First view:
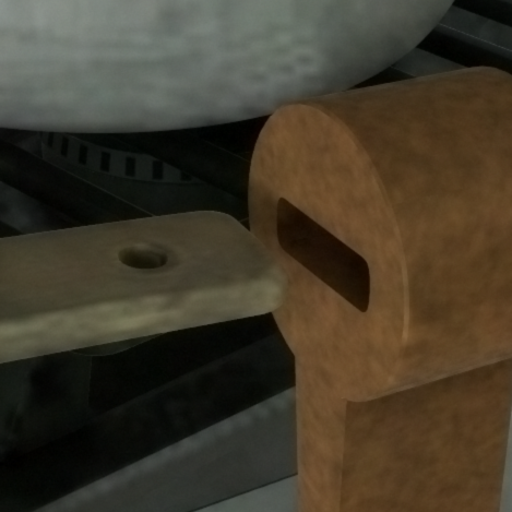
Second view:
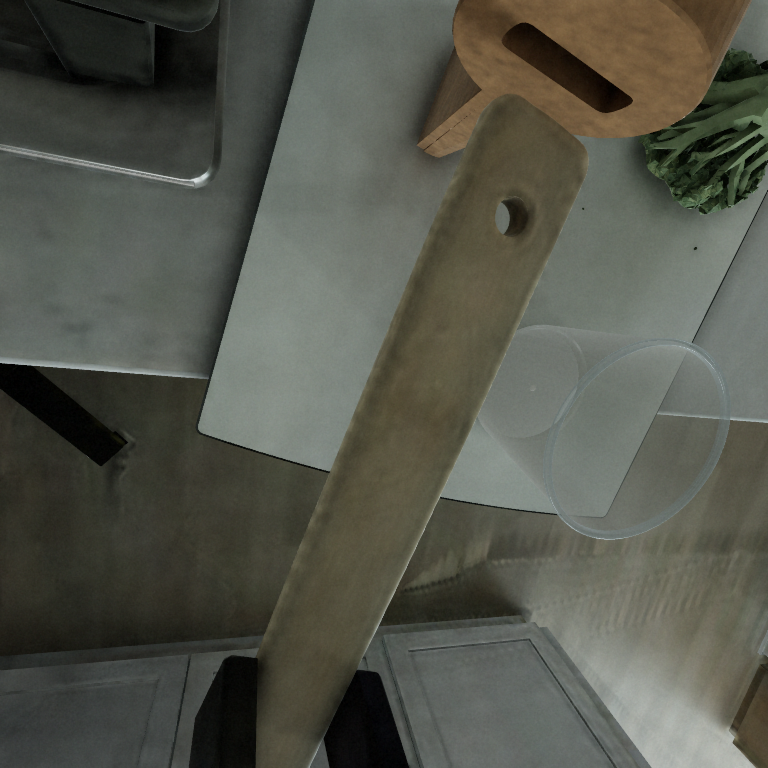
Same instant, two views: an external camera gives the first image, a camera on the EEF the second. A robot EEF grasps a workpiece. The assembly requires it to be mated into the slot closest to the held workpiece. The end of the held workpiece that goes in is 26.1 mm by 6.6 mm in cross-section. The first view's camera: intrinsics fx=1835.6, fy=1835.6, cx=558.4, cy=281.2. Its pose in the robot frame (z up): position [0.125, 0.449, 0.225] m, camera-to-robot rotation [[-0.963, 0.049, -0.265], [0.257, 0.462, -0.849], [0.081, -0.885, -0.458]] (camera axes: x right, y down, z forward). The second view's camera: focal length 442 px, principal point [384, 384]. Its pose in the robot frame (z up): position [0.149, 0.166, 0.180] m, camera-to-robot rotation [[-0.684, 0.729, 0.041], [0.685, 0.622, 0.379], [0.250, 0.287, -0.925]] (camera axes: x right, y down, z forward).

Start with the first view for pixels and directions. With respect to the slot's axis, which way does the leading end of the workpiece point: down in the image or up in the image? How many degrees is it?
down, 4°

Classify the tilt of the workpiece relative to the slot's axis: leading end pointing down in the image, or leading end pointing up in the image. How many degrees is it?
down, 4°

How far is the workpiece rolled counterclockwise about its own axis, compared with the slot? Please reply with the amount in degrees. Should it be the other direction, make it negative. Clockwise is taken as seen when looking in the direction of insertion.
-3

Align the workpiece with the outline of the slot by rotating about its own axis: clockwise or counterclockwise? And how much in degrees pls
counterclockwise, 3°
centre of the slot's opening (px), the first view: [321, 253]
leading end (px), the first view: [262, 256]
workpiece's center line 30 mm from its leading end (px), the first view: [80, 286]
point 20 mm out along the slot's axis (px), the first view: [209, 281]
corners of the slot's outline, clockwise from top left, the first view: [276, 192], [370, 263], [368, 317], [276, 244]
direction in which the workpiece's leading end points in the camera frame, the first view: [0.81, -0.16, 0.56]
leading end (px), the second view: [546, 120]
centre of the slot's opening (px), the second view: [567, 72]
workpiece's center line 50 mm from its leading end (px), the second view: [443, 353]
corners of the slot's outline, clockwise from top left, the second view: [496, 41], [522, 17], [638, 102], [604, 115]
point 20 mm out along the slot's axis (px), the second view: [524, 173]
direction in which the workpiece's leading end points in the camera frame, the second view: [0.39, -0.91, -0.12]
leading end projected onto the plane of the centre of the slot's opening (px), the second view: [569, 66]
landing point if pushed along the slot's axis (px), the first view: [319, 242]

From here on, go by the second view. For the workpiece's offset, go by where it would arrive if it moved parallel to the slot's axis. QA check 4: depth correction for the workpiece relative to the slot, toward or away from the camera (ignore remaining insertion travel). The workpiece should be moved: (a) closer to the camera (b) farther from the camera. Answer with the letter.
b

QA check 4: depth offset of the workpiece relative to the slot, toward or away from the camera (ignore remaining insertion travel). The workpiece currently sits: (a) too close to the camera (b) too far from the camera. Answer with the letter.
a
